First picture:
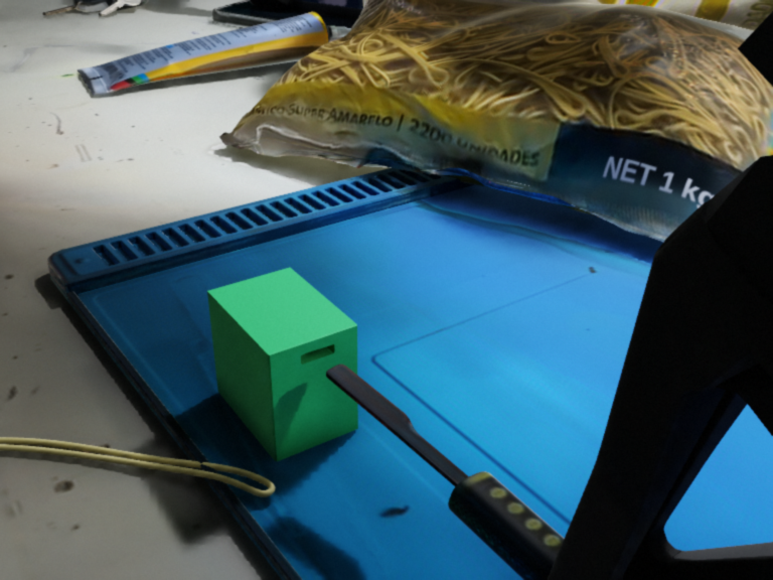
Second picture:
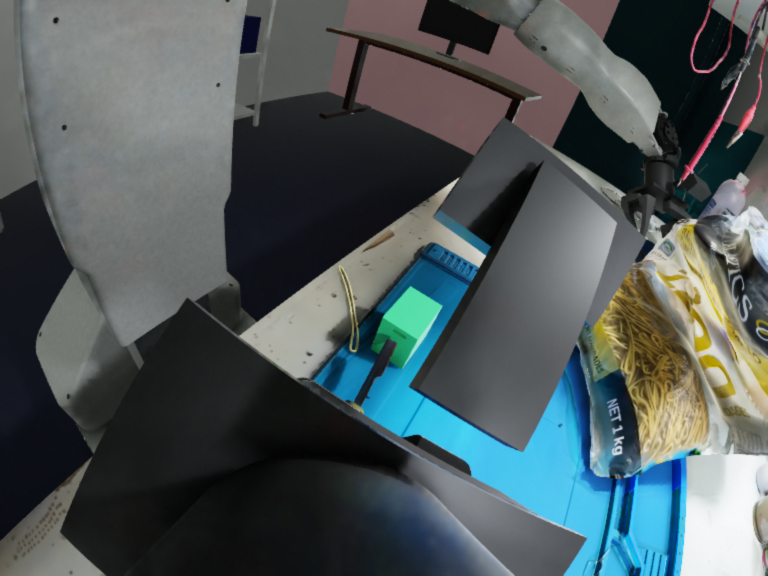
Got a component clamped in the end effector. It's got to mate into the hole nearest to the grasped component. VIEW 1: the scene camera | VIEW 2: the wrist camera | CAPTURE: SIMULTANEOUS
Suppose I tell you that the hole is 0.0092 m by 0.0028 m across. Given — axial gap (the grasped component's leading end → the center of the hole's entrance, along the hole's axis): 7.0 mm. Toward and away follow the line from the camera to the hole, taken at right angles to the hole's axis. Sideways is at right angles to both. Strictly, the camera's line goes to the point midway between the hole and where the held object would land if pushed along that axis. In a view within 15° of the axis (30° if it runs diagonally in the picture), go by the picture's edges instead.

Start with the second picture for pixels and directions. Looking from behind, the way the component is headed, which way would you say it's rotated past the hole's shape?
Clockwise.
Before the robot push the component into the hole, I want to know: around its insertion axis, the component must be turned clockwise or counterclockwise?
Counterclockwise
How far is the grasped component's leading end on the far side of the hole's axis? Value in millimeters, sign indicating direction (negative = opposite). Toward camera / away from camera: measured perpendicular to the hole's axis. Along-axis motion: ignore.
-0.3
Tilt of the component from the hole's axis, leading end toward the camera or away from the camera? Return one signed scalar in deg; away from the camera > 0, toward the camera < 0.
-6
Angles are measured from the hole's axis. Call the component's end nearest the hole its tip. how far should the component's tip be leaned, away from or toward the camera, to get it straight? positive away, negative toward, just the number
+6°
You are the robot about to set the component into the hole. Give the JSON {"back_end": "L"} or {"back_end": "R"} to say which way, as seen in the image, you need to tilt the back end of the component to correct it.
{"back_end": "L"}
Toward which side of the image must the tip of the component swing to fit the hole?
Right
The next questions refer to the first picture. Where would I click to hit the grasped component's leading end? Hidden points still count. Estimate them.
[332, 367]
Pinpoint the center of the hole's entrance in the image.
[317, 354]
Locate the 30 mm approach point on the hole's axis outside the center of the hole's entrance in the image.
[388, 421]
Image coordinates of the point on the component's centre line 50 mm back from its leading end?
[487, 506]
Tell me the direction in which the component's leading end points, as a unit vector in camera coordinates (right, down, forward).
[-0.64, -0.49, 0.59]
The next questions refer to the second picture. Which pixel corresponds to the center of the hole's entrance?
[399, 333]
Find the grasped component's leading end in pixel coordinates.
[393, 340]
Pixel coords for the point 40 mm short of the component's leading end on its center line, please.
[359, 399]
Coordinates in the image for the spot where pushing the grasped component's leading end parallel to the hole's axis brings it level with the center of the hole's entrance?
[399, 333]
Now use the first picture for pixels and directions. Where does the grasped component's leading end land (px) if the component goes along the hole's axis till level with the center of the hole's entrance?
[317, 352]
